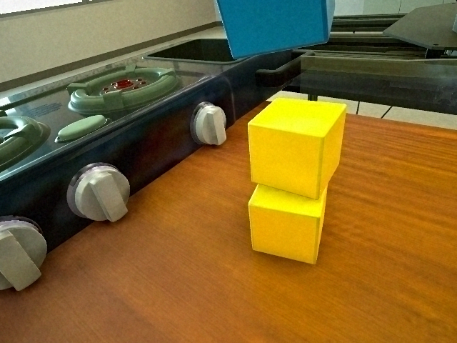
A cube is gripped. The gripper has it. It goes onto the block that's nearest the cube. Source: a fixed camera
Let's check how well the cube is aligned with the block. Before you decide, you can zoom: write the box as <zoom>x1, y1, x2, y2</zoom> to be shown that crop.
<zoom>170, 0, 410, 240</zoom>
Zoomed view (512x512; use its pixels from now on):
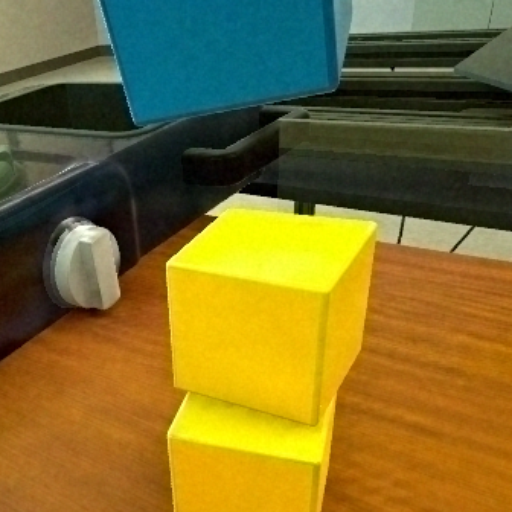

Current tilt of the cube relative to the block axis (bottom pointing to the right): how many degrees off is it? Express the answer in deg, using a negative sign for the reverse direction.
9

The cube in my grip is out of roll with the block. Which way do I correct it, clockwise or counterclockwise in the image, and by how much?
Clockwise, by 12°.

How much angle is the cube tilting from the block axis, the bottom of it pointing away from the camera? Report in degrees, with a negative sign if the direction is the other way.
9

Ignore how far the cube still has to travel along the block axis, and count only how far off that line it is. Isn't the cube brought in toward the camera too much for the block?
Yes

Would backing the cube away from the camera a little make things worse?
No
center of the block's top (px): (272, 241)
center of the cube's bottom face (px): (246, 72)
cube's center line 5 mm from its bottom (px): (240, 38)
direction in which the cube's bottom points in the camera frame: [0.30, 0.70, 0.65]
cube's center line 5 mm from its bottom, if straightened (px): (245, 36)
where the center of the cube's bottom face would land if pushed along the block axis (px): (246, 246)
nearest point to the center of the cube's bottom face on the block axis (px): (276, 67)
